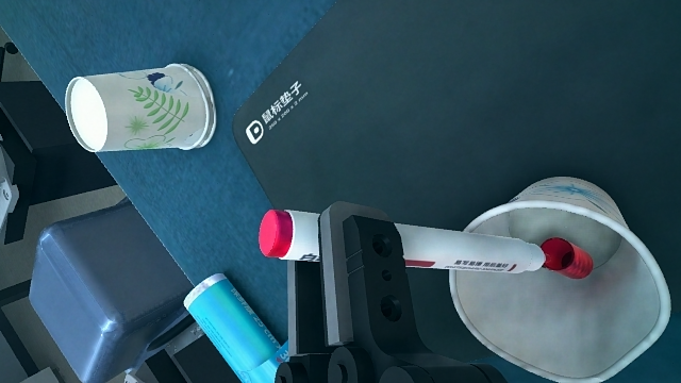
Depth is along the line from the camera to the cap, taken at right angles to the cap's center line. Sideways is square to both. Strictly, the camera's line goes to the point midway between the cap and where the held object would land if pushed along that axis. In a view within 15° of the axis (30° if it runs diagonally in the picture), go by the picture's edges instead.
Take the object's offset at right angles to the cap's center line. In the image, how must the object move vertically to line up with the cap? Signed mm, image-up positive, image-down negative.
+4 mm
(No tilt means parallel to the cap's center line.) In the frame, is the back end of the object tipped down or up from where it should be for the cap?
down
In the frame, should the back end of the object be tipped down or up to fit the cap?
up
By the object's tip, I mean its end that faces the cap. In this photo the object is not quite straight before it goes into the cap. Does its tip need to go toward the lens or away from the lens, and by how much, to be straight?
Away from the lens, 8°
